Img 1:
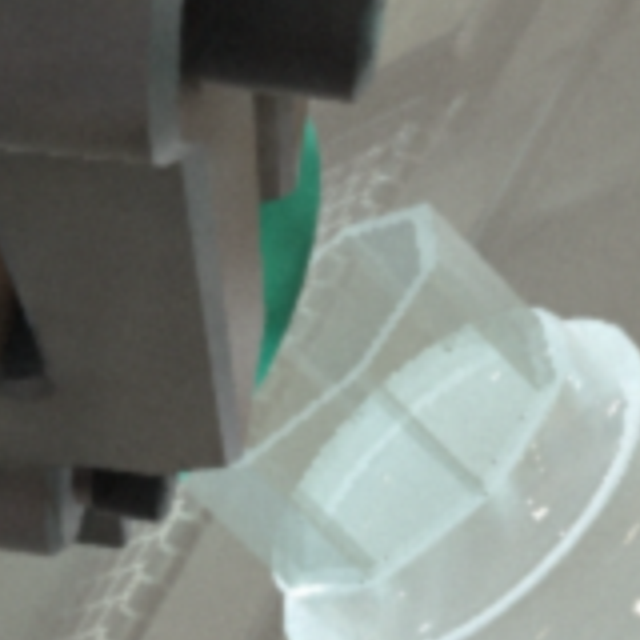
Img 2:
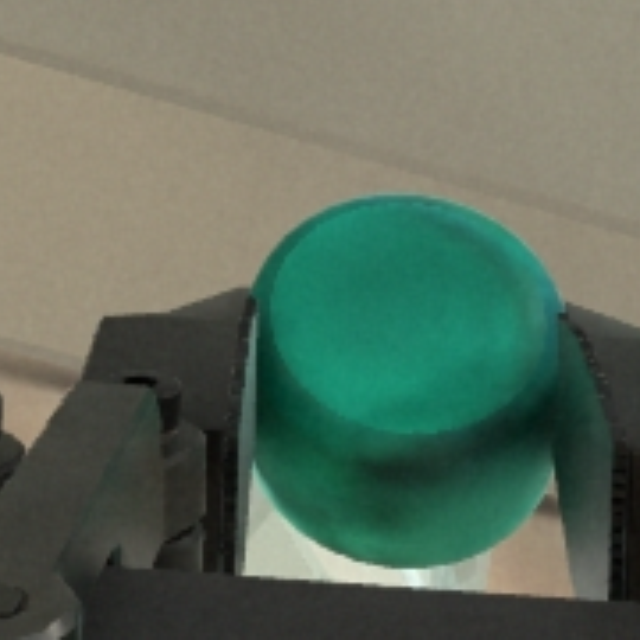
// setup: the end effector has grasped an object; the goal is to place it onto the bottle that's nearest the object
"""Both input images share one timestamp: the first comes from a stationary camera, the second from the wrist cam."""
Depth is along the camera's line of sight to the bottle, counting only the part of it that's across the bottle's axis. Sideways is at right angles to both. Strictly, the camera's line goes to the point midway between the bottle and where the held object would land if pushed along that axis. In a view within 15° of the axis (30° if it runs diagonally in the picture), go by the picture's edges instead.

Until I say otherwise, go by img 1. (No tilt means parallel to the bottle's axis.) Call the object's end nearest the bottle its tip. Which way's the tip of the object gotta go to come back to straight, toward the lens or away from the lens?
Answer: Toward
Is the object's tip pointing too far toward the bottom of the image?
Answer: No
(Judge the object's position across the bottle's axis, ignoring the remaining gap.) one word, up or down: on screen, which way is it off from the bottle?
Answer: down
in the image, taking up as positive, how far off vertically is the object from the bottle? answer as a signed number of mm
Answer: -3.3 mm
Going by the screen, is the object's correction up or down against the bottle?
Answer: The correction is up on the screen.
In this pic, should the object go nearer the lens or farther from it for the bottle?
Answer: Nearer
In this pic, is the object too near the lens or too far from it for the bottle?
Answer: Too far
